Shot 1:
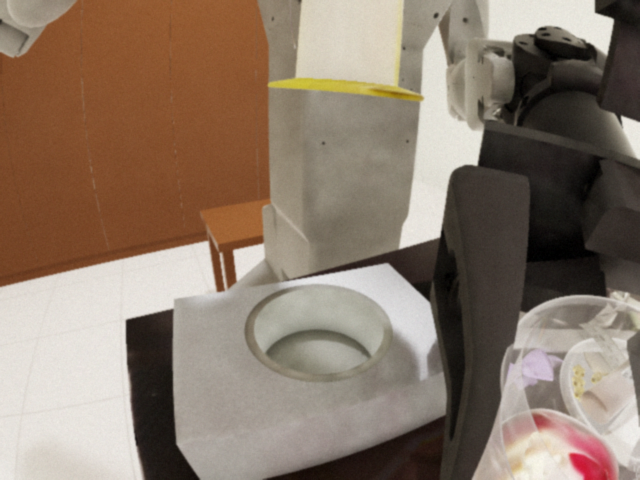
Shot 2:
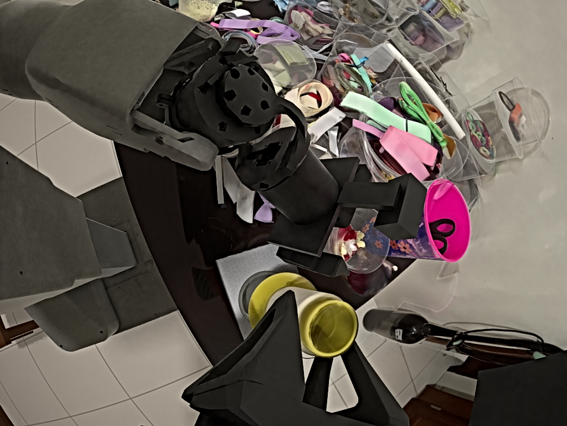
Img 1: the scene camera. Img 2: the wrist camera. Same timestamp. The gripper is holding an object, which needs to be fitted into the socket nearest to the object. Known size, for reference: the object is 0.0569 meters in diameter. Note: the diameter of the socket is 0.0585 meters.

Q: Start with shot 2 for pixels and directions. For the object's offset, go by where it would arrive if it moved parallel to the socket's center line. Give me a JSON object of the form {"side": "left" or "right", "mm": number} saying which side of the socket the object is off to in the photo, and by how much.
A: {"side": "left", "mm": 10.6}
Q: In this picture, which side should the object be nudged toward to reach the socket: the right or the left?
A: It should be nudged toward the right.
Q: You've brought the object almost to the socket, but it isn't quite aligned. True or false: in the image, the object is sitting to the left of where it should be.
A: True
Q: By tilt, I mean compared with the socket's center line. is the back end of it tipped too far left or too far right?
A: right
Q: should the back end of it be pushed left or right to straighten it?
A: left
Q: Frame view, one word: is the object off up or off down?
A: up
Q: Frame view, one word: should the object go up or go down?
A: down
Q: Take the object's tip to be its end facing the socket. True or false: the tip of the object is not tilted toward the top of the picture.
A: True
